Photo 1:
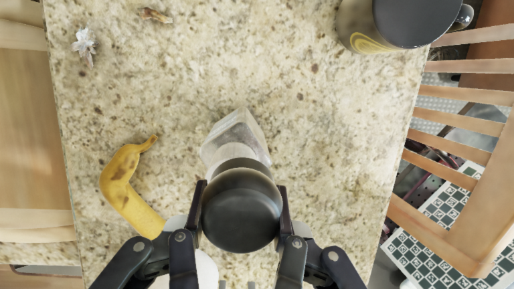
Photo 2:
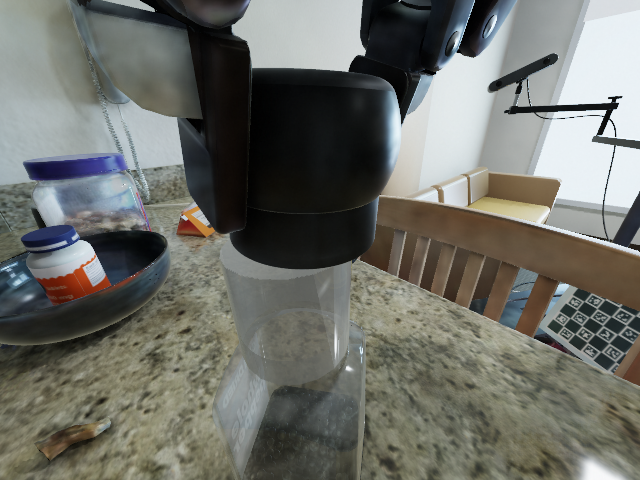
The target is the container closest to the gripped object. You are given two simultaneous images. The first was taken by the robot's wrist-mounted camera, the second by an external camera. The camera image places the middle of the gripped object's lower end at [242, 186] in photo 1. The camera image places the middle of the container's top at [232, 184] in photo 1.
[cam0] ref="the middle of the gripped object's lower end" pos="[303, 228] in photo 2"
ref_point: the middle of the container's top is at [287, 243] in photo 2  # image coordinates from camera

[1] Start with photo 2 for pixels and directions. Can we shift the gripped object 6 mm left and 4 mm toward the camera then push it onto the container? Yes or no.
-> No. Swing the gripped object's back end 3.0° left and 4.1° away from the camera, pivoting on its leading end. Then make that move, and slide it straight on.

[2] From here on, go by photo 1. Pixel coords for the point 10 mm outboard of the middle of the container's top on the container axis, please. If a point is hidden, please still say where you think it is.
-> [231, 190]

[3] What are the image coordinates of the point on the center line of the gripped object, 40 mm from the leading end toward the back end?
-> [241, 222]

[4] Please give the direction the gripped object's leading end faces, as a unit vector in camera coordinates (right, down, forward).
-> [-0.04, -0.37, 0.93]

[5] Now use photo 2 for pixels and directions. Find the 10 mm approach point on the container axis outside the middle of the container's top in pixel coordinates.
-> [284, 214]

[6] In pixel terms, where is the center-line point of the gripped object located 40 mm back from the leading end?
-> [303, 91]

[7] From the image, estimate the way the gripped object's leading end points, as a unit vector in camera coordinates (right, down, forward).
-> [-0.03, 0.87, 0.49]

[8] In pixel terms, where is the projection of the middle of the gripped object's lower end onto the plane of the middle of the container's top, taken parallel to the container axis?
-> [304, 236]

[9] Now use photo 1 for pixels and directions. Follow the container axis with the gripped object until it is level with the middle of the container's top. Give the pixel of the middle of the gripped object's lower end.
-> [242, 184]

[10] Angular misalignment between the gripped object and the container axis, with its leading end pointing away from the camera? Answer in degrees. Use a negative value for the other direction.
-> -5.1

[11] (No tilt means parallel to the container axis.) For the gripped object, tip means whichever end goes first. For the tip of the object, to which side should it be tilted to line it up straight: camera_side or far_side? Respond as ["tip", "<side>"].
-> ["tip", "far_side"]

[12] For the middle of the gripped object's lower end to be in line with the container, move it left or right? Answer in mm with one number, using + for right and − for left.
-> -7
